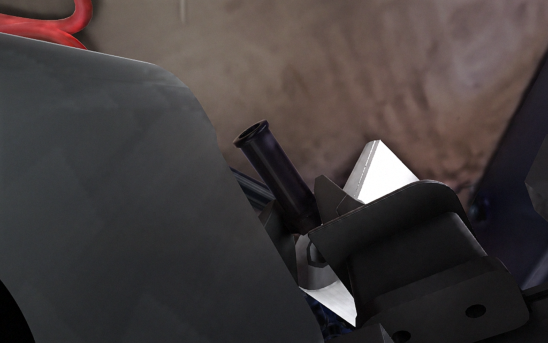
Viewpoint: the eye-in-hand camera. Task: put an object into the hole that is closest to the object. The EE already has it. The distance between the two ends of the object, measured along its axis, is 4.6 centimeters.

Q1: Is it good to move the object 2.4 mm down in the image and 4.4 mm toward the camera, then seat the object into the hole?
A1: No. Tilt the object's tail end 14° down in the image, pivoting on its leading end. Then make that move, and push it straight in.
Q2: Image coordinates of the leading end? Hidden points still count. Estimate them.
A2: (311, 220)
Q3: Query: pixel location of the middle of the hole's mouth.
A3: (328, 240)
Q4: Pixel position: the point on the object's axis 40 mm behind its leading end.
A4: (258, 143)
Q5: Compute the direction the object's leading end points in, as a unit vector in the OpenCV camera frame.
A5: [0.54, 0.78, 0.31]
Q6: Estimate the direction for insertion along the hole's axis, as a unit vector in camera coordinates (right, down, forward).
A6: [0.72, 0.60, 0.34]
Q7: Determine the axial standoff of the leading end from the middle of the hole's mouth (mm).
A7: 9.8 mm
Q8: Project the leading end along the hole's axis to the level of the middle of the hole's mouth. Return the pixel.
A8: (326, 232)
